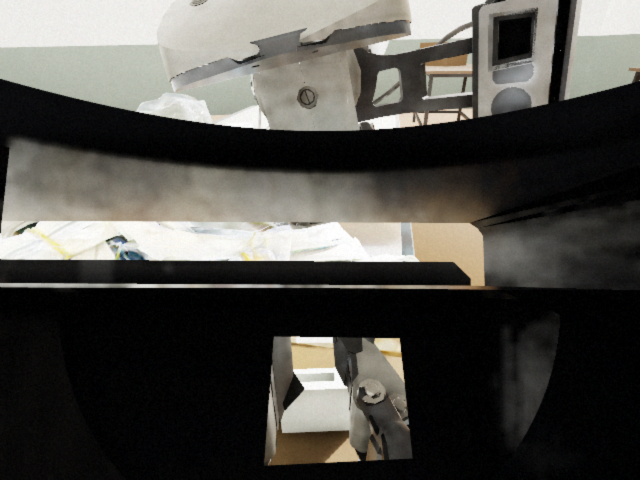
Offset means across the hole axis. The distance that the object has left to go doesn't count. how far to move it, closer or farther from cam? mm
farther, 4.9 mm
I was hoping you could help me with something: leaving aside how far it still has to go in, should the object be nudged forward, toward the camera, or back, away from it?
back
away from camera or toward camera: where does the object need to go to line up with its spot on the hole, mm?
away from camera, 4.9 mm
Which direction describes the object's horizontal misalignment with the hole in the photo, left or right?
Right
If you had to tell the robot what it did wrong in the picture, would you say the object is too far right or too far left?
I'd say it's too far right.
